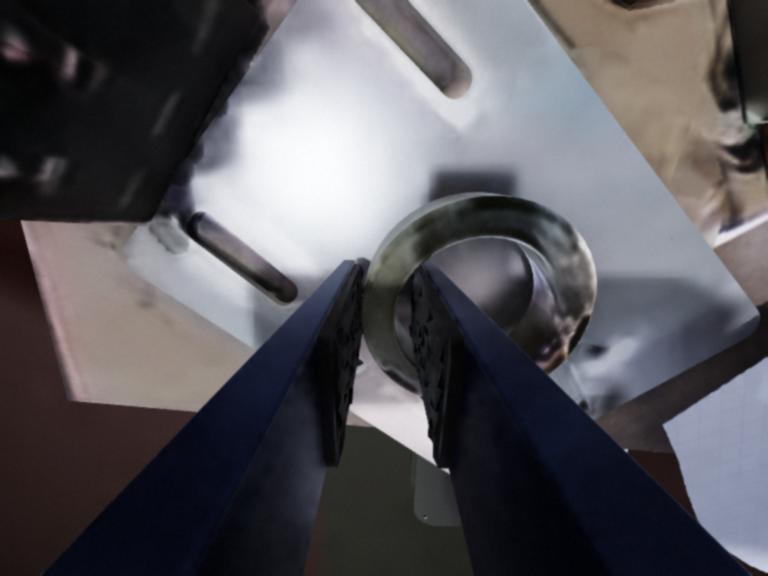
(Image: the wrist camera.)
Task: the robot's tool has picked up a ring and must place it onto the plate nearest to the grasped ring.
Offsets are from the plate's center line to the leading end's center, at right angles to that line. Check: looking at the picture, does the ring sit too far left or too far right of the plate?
Too far right
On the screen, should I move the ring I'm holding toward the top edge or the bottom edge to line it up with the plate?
top
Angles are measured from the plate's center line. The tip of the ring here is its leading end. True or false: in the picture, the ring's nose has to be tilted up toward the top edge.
False
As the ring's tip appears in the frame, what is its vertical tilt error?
Tip tilted up
